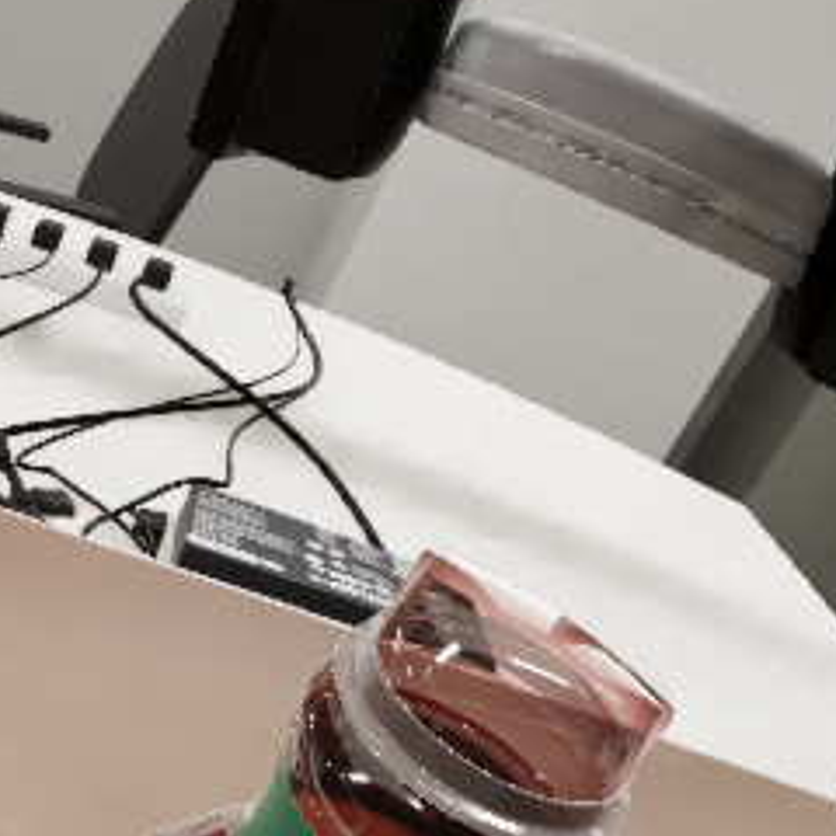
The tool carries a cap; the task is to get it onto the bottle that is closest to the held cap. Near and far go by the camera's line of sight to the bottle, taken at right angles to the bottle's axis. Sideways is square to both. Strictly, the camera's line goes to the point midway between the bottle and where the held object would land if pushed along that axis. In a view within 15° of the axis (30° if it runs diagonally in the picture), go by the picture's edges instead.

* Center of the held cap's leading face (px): [607, 197]
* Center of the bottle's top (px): [550, 631]
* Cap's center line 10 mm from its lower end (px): [647, 106]
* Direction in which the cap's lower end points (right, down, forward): [-0.33, 0.79, 0.52]
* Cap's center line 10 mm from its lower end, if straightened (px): [655, 111]
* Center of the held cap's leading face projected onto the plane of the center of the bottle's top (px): [400, 569]

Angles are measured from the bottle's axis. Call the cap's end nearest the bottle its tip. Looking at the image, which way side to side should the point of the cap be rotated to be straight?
Left

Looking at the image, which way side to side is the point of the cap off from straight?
Right

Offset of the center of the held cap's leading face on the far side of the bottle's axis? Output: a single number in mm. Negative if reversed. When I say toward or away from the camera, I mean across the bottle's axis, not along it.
-7

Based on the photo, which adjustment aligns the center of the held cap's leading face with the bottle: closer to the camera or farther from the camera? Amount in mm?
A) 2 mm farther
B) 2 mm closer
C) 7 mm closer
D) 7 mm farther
D
